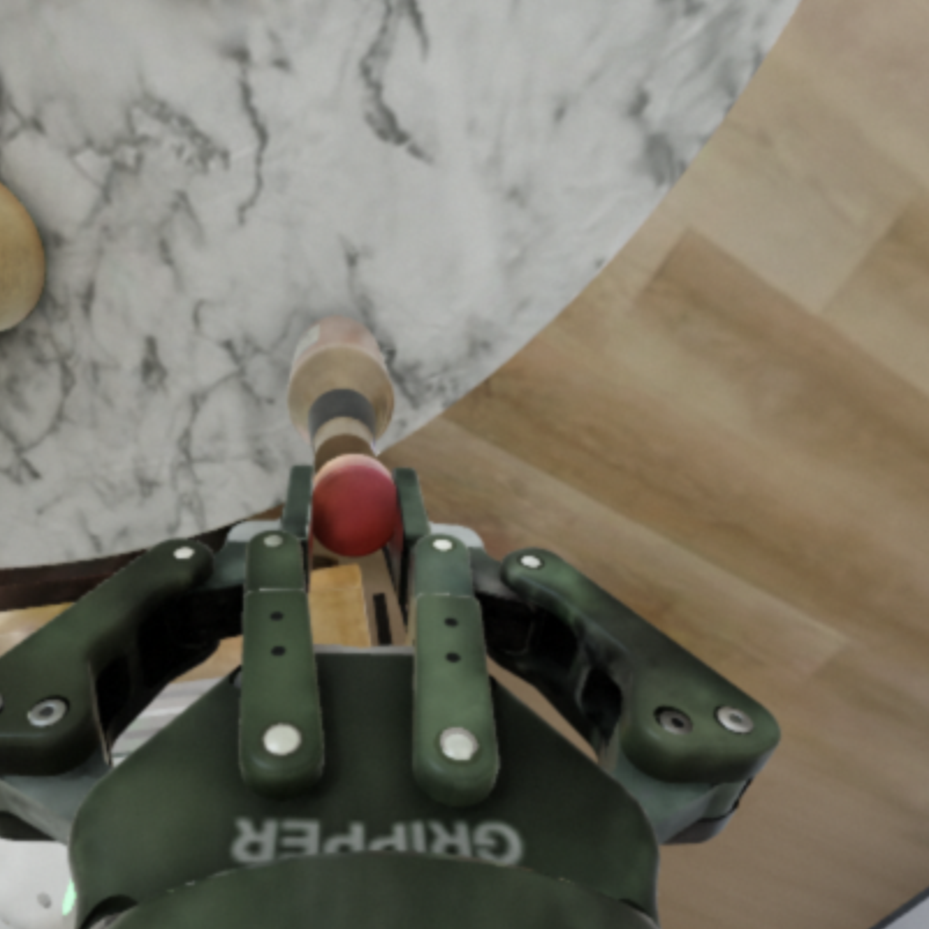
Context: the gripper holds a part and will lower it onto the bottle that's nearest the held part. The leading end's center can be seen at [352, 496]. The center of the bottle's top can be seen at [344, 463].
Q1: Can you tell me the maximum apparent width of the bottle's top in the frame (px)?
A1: 63 px
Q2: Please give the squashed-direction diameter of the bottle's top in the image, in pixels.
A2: 58 px
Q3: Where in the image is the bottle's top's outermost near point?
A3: [342, 433]
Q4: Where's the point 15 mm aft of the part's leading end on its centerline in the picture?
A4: [355, 510]
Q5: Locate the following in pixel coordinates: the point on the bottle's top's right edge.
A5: [376, 461]
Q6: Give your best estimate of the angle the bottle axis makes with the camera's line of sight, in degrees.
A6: 20°
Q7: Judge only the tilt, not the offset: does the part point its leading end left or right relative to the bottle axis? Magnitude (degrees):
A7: left, 1°
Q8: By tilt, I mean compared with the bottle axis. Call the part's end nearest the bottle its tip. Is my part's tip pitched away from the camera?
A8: Yes.
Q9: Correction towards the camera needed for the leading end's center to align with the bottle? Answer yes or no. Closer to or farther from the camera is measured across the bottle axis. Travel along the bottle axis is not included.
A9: no
